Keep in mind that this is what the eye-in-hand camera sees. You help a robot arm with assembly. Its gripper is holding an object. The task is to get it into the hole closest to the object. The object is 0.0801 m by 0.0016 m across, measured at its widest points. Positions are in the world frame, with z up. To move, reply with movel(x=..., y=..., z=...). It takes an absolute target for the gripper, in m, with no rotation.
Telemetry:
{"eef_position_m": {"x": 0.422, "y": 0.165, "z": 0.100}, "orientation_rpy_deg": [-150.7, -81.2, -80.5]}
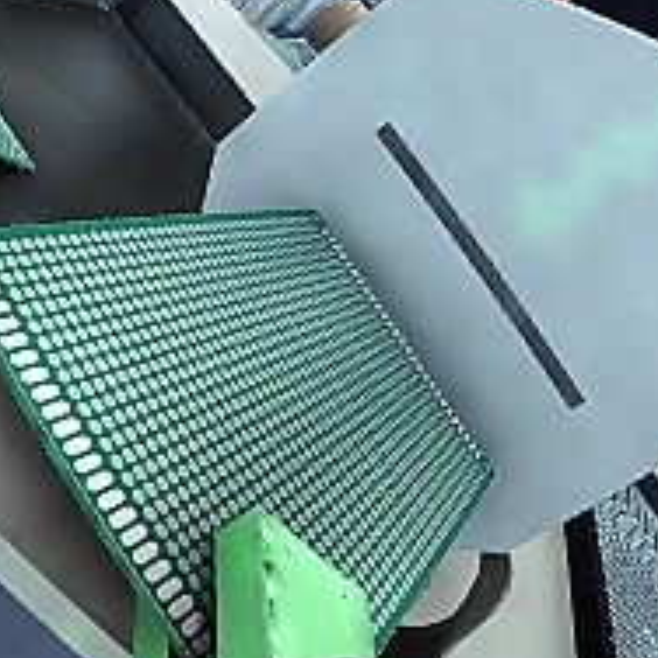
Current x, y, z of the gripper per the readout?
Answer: {"x": 0.422, "y": 0.165, "z": 0.100}
